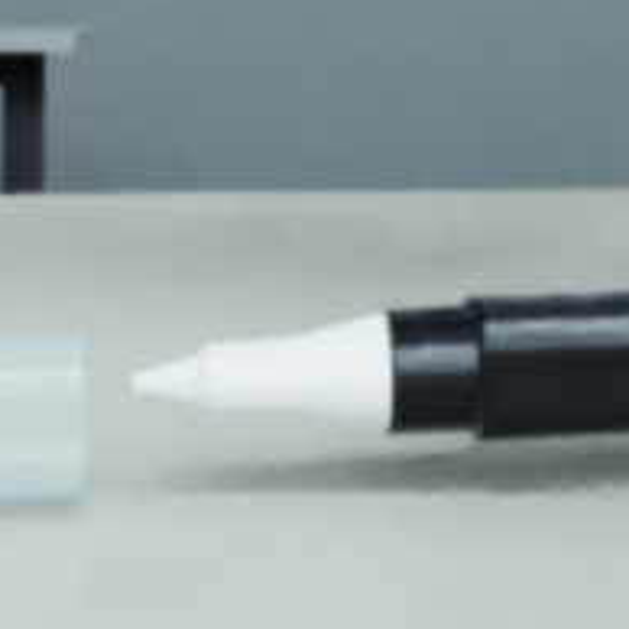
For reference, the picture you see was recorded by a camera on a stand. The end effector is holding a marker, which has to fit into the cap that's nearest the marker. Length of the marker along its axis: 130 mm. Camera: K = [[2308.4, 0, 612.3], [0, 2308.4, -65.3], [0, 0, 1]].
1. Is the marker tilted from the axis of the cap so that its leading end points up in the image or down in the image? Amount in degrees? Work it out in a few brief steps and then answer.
Leading end at [126, 384]
30 mm back along its center line: [564, 364]
If it were straight, that would be at [566, 374]
The difference has a component of 10.2 px up in the image
At about 14.57 px/mm, that's 10.2 / 14.57 = 0.7 mm
Its tail end leans asin(0.7 / 30) = 1° that way, so its leading end points down in the image
Final answer: down, 1°
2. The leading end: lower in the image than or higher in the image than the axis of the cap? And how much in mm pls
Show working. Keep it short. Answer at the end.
Leading end at [126, 384], cap at [85, 415]
Gap along the axis ≈ 2.7 mm
Pushed straight in, it lands at [85, 385]
Its miss has a component of 30.4 px up in the image
Scale that way ≈ 15.13 px/mm
Offset = 30.4 / 15.13 = 2.0 mm
Final answer: higher, 2.0 mm
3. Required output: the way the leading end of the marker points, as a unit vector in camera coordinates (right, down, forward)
[-0.97, 0.00, -0.23]
